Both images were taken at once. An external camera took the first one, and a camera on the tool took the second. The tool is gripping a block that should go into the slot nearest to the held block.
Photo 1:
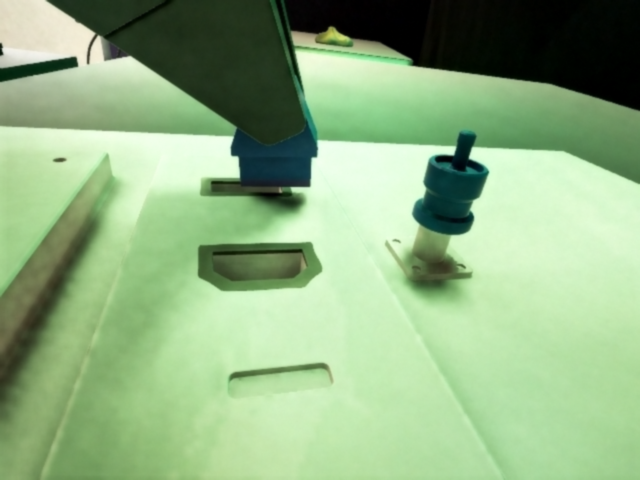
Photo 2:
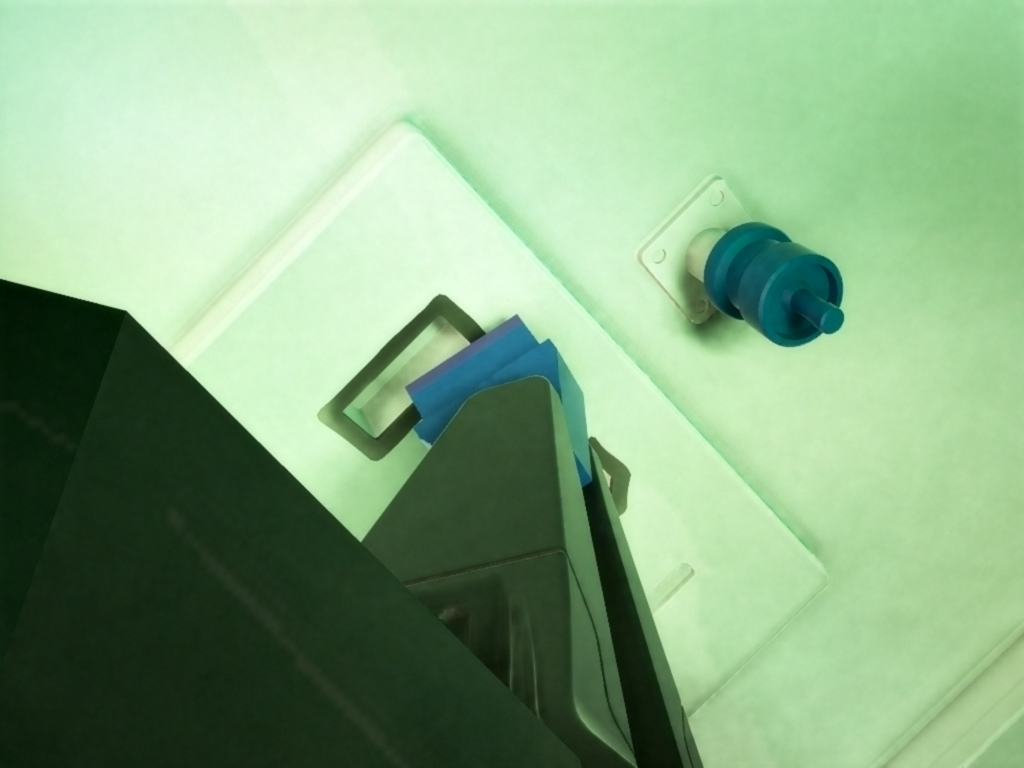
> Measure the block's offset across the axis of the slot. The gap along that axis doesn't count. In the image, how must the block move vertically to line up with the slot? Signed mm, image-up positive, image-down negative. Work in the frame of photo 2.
-2.3 mm
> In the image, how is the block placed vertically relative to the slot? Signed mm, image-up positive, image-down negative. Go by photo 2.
+2.3 mm
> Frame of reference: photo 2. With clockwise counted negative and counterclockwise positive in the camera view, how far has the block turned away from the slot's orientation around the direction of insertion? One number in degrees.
-10°
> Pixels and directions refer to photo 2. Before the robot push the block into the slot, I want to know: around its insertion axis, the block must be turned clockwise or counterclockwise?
Counterclockwise
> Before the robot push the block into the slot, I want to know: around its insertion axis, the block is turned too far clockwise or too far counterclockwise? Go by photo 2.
Too far clockwise
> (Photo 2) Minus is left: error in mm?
8.1 mm
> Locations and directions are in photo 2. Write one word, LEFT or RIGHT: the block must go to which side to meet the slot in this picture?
LEFT
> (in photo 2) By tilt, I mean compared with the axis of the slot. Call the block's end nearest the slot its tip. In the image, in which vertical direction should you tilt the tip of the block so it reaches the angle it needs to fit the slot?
Down
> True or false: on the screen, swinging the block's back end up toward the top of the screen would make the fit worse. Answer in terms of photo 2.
False
